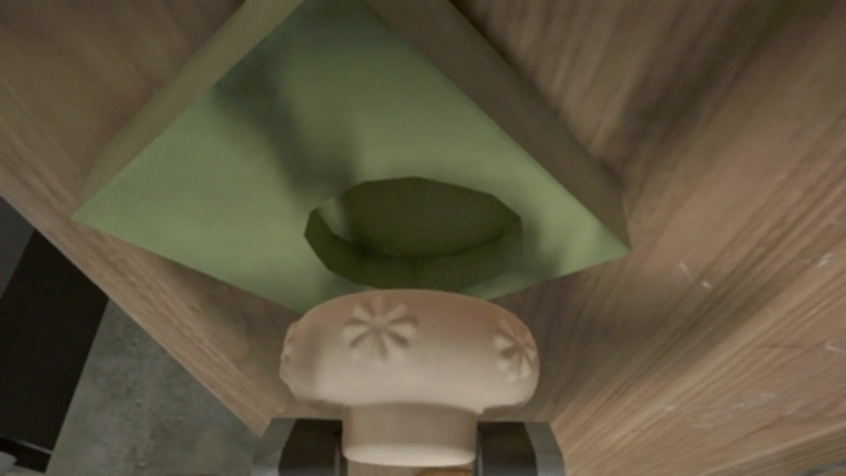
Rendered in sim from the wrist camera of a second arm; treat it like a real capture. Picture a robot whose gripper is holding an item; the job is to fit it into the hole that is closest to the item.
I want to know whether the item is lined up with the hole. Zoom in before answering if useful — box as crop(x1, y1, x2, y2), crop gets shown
crop(210, 26, 660, 476)
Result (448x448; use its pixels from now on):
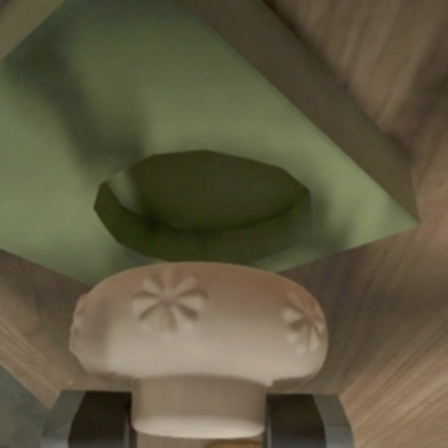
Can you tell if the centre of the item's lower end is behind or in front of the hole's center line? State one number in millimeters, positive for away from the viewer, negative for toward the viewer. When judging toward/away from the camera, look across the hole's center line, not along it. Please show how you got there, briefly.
Leading end at (202, 297), hole at (205, 218)
Gap along the axis ≈ 23.1 mm
Pushed straight in, it lands at (206, 207)
Its miss has a component of 11.2 px toward the viewer
Scale that way ≈ 2.17 px/mm
Offset = 11.2 / 2.17 = 5.2 mm
Answer: -5.2
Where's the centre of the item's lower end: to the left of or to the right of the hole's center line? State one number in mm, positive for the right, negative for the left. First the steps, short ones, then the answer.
Leading end at (202, 297), hole at (205, 218)
Gap along the axis ≈ 23.1 mm
Pushed straight in, it lands at (206, 207)
Its miss has a component of 0.8 px to the right
Scale that way ≈ 4.13 px/mm
Offset = 0.8 / 4.13 = 0.2 mm
Answer: 0.2
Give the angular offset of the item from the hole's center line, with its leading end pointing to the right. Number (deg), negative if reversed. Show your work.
Leading end at (202, 297)
20 mm back along its center line: (199, 394)
If it were straight, that would be at (198, 392)
The difference has a component of 0.5 px to the right
At about 5.06 px/mm, that's 0.5 / 5.06 = 0.1 mm
Its tail end leans asin(0.1 / 20) = 0° that way
Answer: 0
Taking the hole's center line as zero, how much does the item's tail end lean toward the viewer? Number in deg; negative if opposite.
-4
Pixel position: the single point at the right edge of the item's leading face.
(309, 301)
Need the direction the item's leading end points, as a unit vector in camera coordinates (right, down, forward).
[0.03, -0.89, 0.46]
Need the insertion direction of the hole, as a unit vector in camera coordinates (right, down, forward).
[0.03, -0.85, 0.53]
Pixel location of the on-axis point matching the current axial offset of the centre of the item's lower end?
(201, 306)
